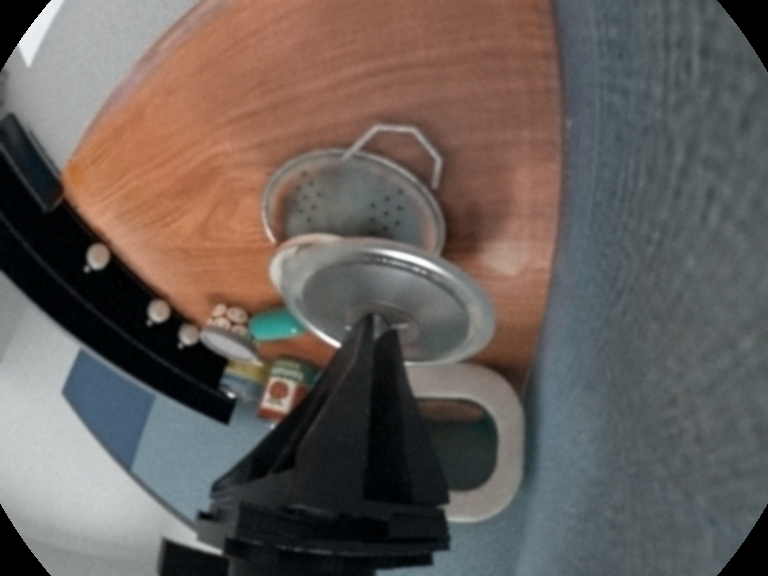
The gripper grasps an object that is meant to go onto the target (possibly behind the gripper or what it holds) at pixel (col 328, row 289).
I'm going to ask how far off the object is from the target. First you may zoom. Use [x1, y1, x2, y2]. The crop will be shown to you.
[190, 60, 620, 490]
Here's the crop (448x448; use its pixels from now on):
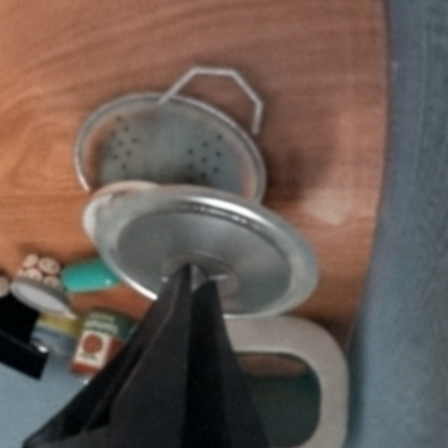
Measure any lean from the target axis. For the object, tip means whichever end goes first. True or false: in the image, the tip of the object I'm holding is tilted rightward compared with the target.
True
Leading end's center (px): (201, 268)
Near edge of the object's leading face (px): (236, 194)
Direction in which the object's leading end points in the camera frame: [0.21, -0.79, 0.58]
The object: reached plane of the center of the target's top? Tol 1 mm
No
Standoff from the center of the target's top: 7.3 mm
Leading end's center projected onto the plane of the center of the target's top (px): (204, 255)
